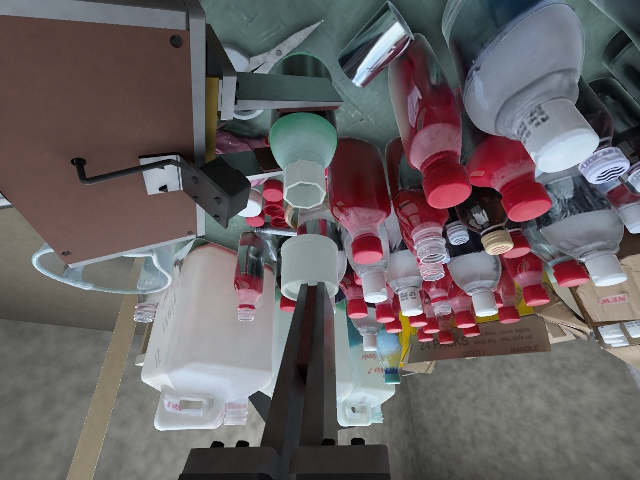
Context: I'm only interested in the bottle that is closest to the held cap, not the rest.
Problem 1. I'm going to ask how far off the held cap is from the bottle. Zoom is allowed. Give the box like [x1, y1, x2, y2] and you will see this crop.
[210, 160, 360, 310]
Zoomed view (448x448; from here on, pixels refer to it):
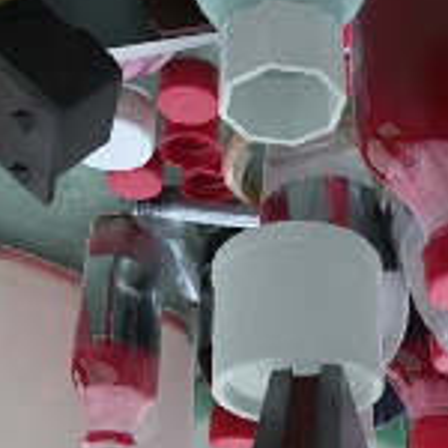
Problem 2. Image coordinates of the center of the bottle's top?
(282, 106)
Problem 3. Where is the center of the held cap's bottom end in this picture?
(296, 263)
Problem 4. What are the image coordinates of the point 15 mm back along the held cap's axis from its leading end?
(297, 335)
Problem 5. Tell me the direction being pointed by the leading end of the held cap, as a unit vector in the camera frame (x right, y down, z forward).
[-0.03, -0.83, 0.55]
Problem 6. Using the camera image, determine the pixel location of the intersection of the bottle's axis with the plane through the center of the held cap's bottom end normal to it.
(284, 247)
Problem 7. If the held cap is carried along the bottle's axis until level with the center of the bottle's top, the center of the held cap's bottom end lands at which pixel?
(293, 125)
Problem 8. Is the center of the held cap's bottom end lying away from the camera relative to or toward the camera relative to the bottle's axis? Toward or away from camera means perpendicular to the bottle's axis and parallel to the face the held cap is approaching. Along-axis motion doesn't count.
Away
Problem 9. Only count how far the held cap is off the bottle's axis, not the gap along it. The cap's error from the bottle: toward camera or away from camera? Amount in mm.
Away from camera, 5.9 mm.
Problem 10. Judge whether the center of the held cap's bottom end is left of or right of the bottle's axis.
Right
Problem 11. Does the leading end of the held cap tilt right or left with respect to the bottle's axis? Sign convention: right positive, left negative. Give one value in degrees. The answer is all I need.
1
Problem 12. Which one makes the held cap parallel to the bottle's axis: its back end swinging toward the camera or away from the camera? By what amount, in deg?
3° away
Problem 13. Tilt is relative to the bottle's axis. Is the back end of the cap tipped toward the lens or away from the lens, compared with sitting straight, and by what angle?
Toward the lens, 3°
